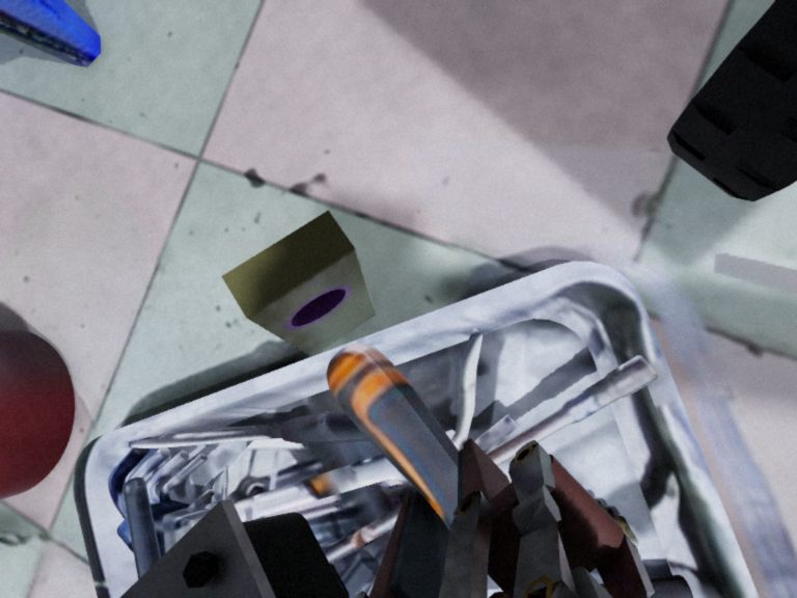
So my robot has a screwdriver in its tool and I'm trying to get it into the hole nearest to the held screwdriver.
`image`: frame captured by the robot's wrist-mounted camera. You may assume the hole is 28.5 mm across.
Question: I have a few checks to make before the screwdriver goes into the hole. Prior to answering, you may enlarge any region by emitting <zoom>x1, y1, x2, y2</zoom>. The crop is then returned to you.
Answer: <zoom>170, 268, 500, 598</zoom>
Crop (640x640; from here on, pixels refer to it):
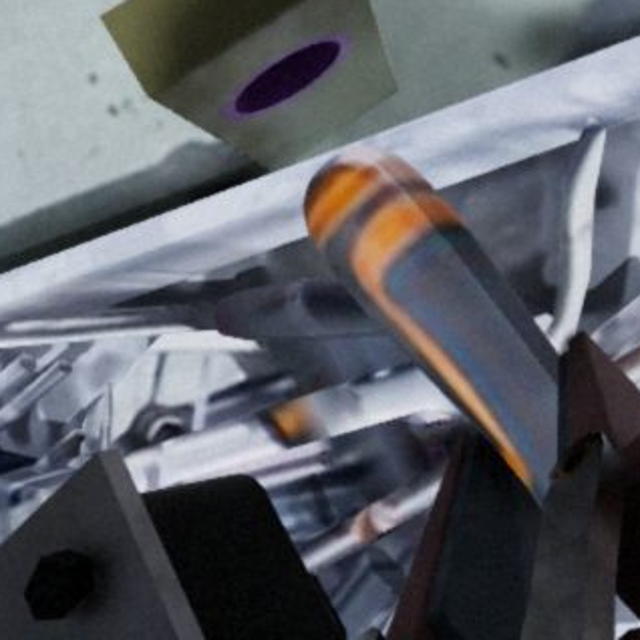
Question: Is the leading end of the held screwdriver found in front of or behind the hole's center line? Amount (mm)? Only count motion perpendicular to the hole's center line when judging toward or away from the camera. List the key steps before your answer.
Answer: Leading end at [330, 164], hole at [288, 77]
Gap along the axis ≈ 24.4 mm
Pushed straight in, it lands at [273, 76]
Its miss has a component of 9.6 px toward the viewer
Scale that way ≈ 1.31 px/mm
Offset = 9.6 / 1.31 = 7.3 mm
=> In front, 7.3 mm
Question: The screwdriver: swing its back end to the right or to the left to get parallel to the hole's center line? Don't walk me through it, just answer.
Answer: Left
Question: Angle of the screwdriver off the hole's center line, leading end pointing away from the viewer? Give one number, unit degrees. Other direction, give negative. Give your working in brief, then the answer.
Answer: If it were straight, the screwdriver would be seen about 79° from end-on
It's seen about 75° from end-on
Its back end leans 79 - 75 = 4° toward the viewer, so its leading end points away from the viewer
=> 4
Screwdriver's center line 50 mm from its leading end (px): [479, 344]
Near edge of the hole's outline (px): [278, 61]
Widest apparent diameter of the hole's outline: 123 px
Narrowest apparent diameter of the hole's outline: 36 px
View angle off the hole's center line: 73°
